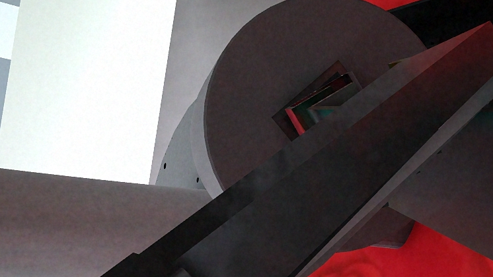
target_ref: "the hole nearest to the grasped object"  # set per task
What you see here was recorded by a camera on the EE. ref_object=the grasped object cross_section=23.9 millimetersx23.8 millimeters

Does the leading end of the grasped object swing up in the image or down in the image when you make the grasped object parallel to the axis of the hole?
down
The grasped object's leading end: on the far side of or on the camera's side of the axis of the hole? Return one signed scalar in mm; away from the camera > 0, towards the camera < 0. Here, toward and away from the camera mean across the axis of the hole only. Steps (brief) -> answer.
Leading end at (333, 122), hole at (333, 123)
Gap along the axis ≈ 4.4 mm
Pushed straight in, it lands at (329, 123)
Its miss has a component of 4.5 px towards the camera
Scale that way ≈ 2.82 px/mm
Offset = 4.5 / 2.82 = 1.6 mm
Final answer: -1.6
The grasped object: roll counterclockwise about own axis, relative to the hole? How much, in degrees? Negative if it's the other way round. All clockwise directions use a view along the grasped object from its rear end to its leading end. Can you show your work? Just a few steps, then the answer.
Across its leading end, its midline runs from (316, 90) to (350, 153)
Matched to the hole, that would run from (311, 94) to (355, 149)
So it's rolled about 10° clockwise
Final answer: -10
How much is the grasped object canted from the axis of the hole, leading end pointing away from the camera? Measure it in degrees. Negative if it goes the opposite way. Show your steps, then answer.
Leading end at (333, 122)
50 mm back along its center line: (383, 127)
If it were straight, that would be at (401, 101)
The difference has a component of 23.6 px towards the camera
At about 3.84 px/mm, that's 23.6 / 3.84 = 6.1 mm
Its rear end leans asin(6.1 / 50) = 7° that way, so its leading end points away from the camera
Final answer: 7
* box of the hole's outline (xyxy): [283, 71, 382, 175]
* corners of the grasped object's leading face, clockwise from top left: (284, 109), (347, 72), (381, 134), (320, 171)
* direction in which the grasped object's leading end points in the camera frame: [-0.12, -0.13, 0.98]
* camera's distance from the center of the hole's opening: 19.2 cm
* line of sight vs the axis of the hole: 20 degrees
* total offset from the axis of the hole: 1.6 mm
